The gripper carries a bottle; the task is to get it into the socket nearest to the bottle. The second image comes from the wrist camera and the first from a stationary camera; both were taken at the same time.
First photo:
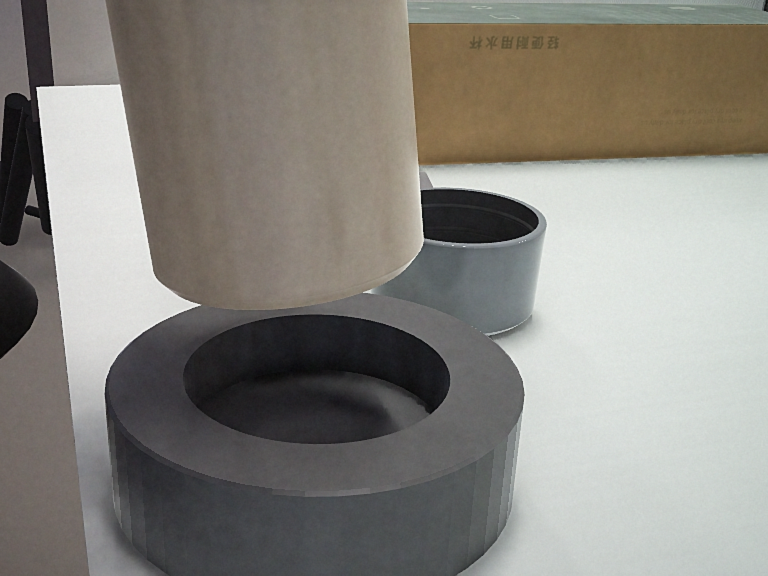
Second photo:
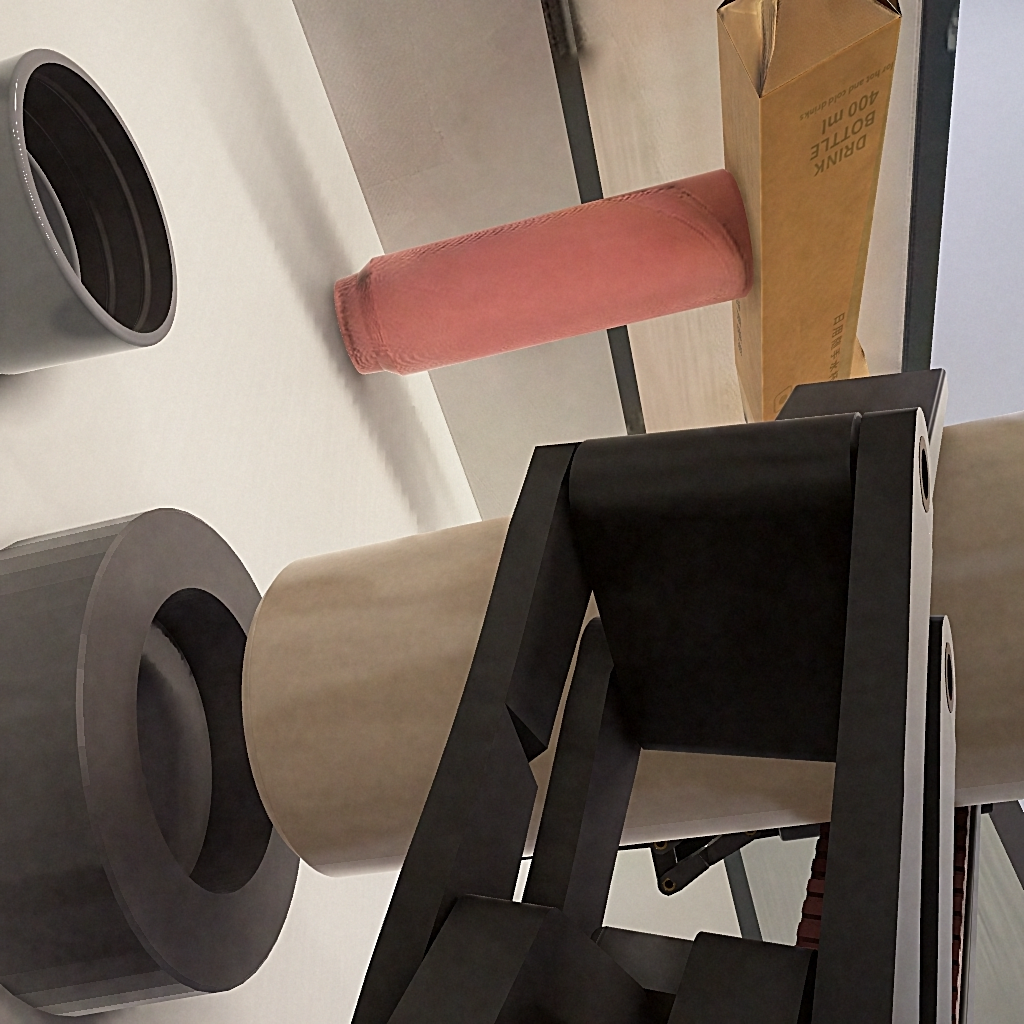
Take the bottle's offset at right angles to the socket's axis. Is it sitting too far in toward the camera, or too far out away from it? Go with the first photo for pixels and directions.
Too far out away from it
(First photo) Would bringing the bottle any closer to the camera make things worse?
No
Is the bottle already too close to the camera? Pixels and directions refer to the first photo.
No
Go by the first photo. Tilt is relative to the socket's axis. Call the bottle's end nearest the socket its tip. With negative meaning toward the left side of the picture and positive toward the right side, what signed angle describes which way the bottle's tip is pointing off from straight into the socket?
+7°
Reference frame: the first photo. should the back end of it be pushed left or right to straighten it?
right
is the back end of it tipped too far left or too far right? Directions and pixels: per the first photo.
left
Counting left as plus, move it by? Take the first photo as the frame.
-6 mm
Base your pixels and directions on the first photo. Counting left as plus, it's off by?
6 mm
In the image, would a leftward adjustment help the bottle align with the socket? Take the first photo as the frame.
No
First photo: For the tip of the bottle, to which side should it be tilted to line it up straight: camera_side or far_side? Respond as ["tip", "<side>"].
["tip", "far_side"]
